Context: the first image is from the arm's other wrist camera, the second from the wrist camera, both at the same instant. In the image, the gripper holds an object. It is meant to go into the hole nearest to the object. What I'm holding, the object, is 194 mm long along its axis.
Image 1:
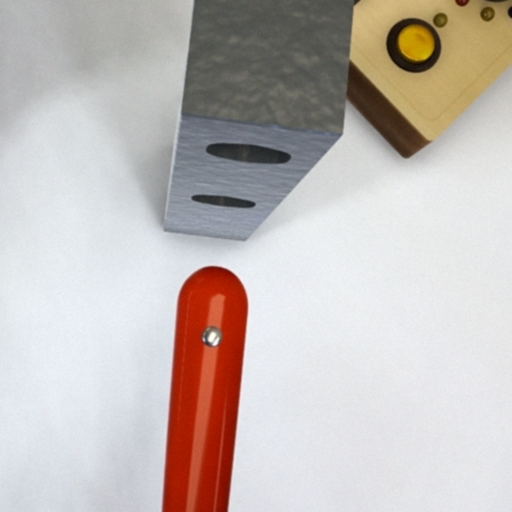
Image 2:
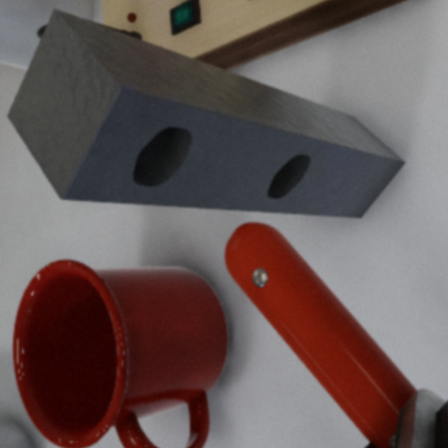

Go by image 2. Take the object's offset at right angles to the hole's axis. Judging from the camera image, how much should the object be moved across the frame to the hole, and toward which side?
3 mm toward the left

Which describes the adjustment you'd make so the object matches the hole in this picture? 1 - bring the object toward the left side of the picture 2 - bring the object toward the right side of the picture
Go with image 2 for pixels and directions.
1
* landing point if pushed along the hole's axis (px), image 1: (227, 163)
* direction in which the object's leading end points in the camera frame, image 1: [0.08, -0.98, 0.17]
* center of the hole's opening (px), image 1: (248, 153)

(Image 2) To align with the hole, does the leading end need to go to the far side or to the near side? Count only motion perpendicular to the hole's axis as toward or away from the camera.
near side

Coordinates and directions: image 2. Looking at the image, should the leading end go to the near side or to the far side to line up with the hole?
near side
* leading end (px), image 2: (236, 232)
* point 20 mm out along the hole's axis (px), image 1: (239, 236)
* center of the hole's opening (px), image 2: (162, 157)
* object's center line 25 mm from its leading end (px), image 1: (206, 368)
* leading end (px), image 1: (215, 266)

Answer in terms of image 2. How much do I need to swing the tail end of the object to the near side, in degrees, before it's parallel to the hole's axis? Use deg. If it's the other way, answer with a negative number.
-0.6

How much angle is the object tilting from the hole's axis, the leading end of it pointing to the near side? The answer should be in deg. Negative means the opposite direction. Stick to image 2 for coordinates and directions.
-0.6
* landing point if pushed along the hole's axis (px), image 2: (187, 172)

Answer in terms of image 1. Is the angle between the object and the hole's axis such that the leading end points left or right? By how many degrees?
1.1° left
